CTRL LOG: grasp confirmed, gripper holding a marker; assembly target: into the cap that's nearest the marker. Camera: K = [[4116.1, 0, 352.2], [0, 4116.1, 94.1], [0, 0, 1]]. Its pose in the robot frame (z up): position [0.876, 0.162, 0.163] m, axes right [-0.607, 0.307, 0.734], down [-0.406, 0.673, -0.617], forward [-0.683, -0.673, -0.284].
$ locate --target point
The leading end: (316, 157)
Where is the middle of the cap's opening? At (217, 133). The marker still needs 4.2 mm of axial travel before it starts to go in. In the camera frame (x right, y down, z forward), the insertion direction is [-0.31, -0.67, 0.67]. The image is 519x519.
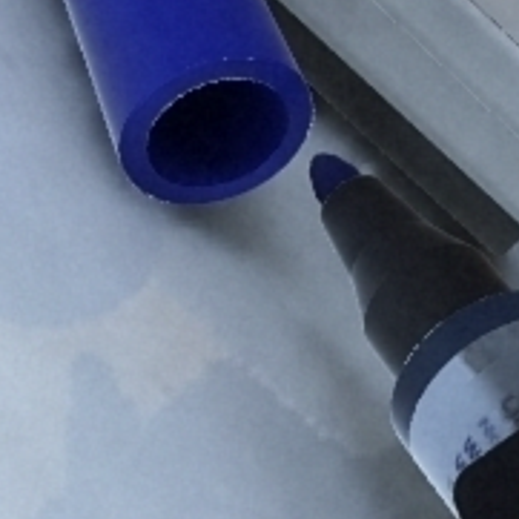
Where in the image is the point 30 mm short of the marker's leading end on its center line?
(478, 367)
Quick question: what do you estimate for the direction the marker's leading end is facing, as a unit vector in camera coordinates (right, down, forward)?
[-0.48, -0.60, 0.65]
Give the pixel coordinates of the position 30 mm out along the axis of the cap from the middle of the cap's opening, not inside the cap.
(316, 368)
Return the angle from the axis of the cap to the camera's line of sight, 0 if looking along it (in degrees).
47°
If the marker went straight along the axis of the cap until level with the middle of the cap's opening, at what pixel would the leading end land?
(302, 126)
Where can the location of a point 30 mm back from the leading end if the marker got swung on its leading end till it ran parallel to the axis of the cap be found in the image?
(420, 394)
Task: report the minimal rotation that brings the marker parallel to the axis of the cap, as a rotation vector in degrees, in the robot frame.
[-9, 0, -5]
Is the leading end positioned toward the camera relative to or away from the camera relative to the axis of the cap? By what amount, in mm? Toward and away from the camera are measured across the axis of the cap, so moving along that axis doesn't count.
Away, 3.6 mm
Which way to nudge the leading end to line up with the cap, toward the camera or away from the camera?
Toward
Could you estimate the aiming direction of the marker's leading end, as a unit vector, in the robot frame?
[0.09, -0.98, -0.16]
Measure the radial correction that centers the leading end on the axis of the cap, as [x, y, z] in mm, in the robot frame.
[6.4, 0.0, -5.3]
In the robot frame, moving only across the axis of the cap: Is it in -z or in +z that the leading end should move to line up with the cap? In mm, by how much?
-z, 5.3 mm
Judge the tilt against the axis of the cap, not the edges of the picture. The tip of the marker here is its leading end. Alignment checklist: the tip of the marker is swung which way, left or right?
left
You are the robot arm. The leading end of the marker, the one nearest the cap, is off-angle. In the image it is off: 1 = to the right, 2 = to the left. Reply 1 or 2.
2
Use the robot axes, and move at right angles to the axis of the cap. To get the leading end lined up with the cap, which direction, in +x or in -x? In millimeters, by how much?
+x, 6.4 mm
